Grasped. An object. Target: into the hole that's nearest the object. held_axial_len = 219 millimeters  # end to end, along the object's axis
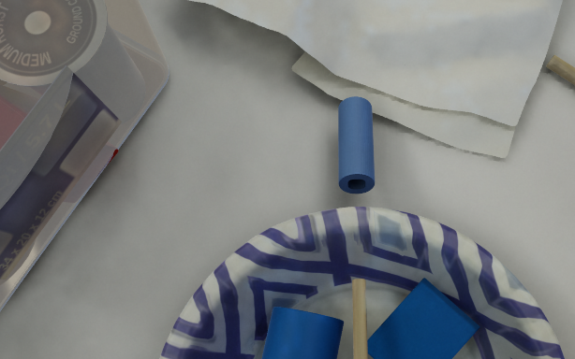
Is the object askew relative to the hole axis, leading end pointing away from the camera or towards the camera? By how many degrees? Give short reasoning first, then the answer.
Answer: If it were straight, the object would be seen about 70° from end-on
It's seen about 71° from end-on
Its tail end leans 71 - 70 = 1° away from the camera, so its leading end points towards the camera
Answer: Towards, 1°
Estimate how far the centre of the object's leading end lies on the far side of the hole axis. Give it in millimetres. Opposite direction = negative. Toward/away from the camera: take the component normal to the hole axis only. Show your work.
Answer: Leading end at (358, 280), hole at (356, 184)
Gap along the axis ≈ 40.9 mm
Pushed straight in, it lands at (357, 188)
Its miss has a component of 4.4 px away from the camera
Scale that way ≈ 1.34 px/mm
Offset = 4.4 / 1.34 = 3.3 mm
Answer: 3.3
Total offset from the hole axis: 3.3 mm
